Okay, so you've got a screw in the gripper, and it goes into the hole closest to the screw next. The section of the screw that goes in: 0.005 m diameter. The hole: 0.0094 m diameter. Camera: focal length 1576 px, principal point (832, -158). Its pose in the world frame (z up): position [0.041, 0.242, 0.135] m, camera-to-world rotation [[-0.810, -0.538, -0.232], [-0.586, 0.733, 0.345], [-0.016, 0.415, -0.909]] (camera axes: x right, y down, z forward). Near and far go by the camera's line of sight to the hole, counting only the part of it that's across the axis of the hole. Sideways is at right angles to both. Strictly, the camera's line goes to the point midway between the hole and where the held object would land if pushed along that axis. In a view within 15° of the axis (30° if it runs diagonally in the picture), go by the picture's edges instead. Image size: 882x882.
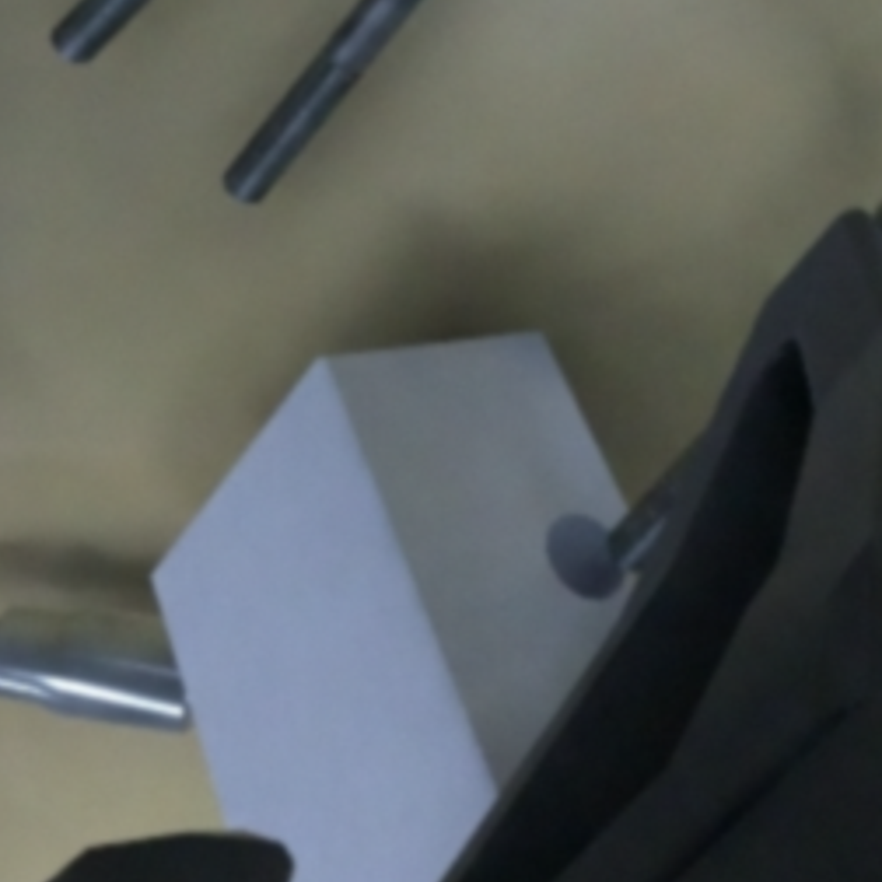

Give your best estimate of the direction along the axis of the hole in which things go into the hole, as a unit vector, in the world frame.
[0.00, 1.00, 0.00]
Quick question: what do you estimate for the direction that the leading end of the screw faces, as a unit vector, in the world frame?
[0.00, 1.00, 0.02]
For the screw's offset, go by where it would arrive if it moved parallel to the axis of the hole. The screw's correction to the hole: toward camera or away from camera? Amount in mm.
Away from camera, 1.9 mm.
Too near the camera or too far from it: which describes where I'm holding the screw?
Too near the camera.
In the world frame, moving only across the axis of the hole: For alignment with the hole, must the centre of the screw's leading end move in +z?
No
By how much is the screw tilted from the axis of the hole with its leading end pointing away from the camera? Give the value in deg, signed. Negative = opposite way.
-1
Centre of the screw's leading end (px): (626, 552)
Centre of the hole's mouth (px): (586, 556)
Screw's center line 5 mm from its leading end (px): (653, 521)
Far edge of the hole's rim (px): (609, 531)
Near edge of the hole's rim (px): (561, 582)
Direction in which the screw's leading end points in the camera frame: [-0.59, 0.74, 0.33]
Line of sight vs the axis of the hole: 46°
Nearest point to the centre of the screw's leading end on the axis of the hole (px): (617, 522)
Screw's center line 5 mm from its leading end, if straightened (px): (653, 522)
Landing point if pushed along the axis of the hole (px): (594, 586)
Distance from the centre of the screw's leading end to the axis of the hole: 3.2 mm
